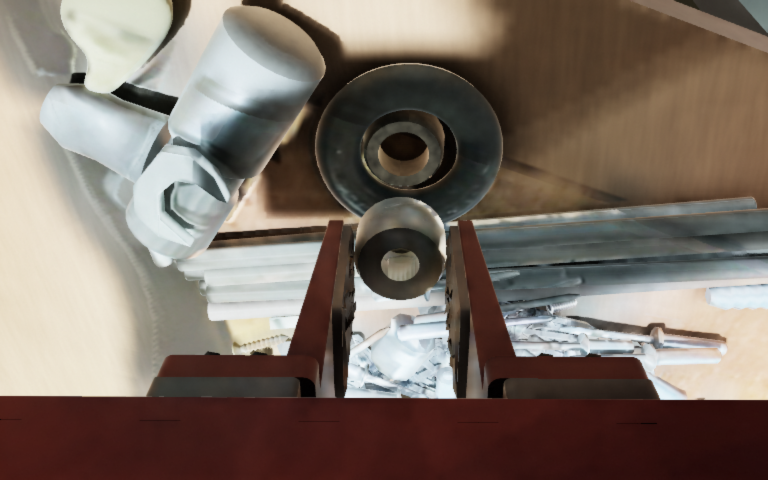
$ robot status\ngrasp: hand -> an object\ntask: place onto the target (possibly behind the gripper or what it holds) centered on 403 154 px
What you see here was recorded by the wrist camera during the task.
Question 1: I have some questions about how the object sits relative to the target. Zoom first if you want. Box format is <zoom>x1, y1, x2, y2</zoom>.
<zoom>280, 30, 570, 320</zoom>
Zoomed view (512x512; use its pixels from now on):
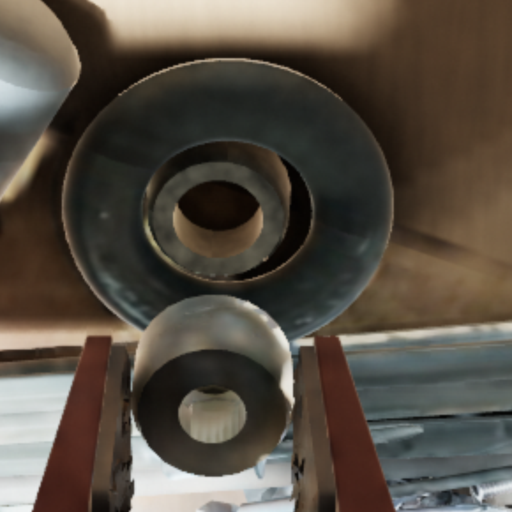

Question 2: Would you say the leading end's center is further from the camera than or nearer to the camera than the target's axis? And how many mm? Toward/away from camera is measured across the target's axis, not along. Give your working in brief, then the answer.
Leading end at (213,364), target at (217,220)
Gap along the axis ≈ 25.6 mm
Pushed straight on, it lands at (216,269)
Its miss has a component of 49.0 px further from the camera
Scale that way ≈ 5.46 px/mm
Offset = 49.0 / 5.46 = 9.0 mm
=> further, 9.0 mm

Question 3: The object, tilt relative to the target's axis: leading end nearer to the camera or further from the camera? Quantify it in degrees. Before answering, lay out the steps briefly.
If it were straight, the object would be seen about 36° from end-on
It's seen about 29° from end-on
Its back end leans 36 - 29 = 7° nearer to the camera, so its leading end points further from the camera
=> further, 7°

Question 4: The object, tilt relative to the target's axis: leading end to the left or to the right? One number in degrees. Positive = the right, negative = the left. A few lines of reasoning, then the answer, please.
Leading end at (213,364)
10 mm back along its center line: (212,399)
If it were straight, that would be at (212,407)
The difference has a component of 0.2 px to the right
At about 7.22 px/mm, that's 0.2 / 7.22 = 0.0 mm
Its back end leans asin(0.0 / 10) = 0° that way
=> 0
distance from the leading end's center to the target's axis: 9.0 mm
